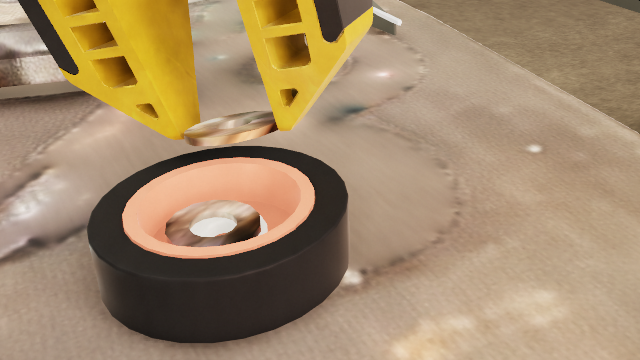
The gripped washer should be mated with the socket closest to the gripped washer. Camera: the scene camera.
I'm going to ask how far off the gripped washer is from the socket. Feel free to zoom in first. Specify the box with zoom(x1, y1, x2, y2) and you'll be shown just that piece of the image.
zoom(60, 0, 420, 360)
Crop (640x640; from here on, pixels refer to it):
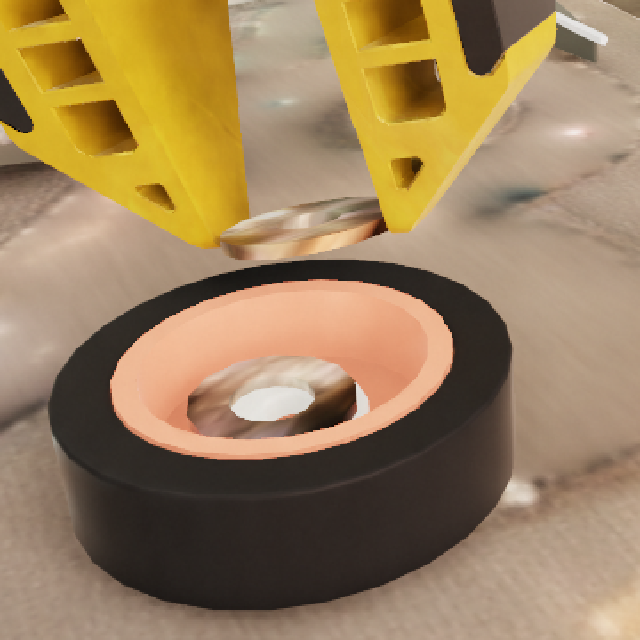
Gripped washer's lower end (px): x=312, y=233
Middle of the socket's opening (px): x=284, y=357
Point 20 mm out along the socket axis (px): x=269, y=241
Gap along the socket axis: 10.1 mm
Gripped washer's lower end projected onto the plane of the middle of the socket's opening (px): x=317, y=287

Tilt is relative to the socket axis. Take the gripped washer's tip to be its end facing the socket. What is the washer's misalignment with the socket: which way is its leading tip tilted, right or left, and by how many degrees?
Right, 5 degrees

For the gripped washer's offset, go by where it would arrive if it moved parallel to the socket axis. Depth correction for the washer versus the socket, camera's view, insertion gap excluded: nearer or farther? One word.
nearer

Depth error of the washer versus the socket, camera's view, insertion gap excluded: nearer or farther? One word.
farther

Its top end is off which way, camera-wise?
Away from the camera.

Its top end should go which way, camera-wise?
Toward the camera.
